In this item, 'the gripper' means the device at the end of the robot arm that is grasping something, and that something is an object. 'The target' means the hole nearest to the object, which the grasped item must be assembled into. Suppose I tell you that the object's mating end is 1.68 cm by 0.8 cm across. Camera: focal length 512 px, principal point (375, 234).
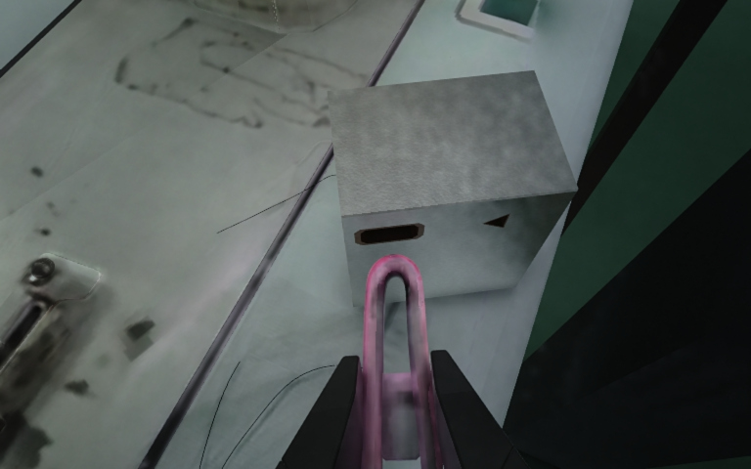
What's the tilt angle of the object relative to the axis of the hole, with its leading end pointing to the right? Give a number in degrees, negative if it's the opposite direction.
6
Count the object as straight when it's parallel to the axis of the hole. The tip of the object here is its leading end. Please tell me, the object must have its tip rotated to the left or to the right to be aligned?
To the left.
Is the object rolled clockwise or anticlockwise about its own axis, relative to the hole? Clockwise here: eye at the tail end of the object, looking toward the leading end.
Anticlockwise
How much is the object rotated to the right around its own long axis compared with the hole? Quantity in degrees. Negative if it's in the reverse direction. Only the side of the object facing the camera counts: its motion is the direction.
-5
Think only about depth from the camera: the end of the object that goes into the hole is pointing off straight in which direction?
Away from the camera
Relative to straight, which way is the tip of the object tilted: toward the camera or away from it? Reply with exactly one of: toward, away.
away
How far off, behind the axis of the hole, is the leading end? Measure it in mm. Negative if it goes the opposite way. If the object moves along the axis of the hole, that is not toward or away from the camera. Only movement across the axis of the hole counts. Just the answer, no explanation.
-1.6
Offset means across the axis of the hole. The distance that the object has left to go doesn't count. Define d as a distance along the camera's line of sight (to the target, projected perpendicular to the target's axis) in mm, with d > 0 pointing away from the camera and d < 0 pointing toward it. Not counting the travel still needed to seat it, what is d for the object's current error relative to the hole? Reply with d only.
-1.6
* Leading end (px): (393, 258)
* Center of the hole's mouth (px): (389, 234)
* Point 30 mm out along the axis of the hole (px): (404, 330)
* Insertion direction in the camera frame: [-0.13, -0.88, 0.46]
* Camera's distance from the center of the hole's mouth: 15.4 cm
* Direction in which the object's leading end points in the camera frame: [-0.02, -0.86, 0.51]
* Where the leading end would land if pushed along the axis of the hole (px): (389, 232)
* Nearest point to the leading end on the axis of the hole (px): (393, 260)
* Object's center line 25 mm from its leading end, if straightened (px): (407, 341)
